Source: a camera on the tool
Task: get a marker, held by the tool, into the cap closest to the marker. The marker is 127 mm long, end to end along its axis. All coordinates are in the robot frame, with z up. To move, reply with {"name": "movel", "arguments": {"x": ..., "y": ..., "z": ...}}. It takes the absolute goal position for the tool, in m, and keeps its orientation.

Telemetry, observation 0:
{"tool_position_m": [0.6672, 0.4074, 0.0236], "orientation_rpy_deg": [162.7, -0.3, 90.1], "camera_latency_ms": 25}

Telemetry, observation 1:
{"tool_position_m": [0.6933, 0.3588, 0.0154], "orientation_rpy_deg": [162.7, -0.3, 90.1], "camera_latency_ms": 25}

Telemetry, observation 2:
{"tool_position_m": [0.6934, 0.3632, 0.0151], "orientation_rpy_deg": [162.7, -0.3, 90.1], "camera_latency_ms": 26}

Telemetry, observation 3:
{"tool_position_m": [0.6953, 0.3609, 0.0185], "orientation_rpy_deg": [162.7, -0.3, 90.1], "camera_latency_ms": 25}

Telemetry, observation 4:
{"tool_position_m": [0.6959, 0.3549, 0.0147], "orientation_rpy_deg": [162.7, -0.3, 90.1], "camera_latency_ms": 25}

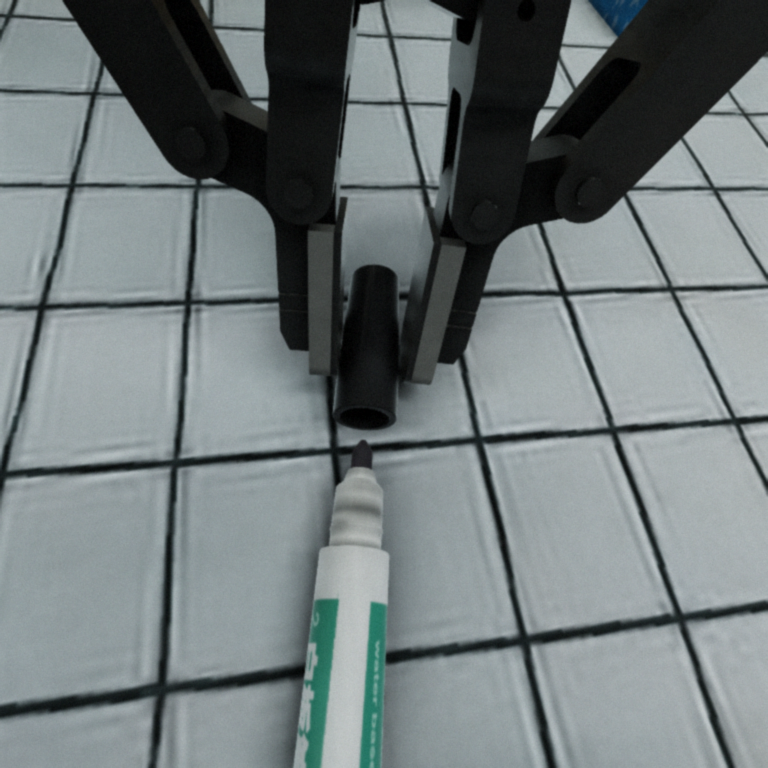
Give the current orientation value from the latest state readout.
[162.7, -0.3, 90.1]
